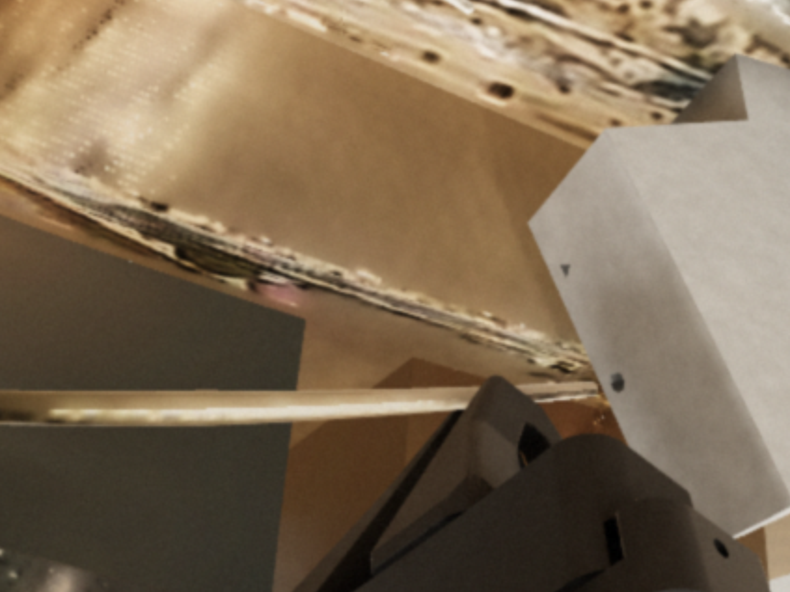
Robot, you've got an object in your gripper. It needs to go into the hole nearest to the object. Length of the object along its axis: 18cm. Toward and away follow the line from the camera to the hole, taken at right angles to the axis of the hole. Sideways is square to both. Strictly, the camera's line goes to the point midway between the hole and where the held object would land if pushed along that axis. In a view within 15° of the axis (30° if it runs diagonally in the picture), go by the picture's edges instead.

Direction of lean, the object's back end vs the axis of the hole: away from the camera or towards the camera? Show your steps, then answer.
If it were straight, the object would be seen about 53° from end-on
It's seen about 39° from end-on
Its back end leans 53 - 39 = 14° towards the camera, so its leading end points away from the camera
=> towards
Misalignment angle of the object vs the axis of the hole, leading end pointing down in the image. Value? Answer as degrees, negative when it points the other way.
+6
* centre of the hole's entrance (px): x=617, y=382
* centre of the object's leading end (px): x=594, y=388
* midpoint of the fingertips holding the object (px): x=499, y=406
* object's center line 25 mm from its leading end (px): x=521, y=394
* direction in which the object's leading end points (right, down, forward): [0.71, 0.13, 0.69]
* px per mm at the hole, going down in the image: 4.1
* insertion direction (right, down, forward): [0.84, -0.05, 0.54]
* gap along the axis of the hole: 7.3 mm
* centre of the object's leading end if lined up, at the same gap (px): x=593, y=388
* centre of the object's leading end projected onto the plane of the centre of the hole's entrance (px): x=618, y=382
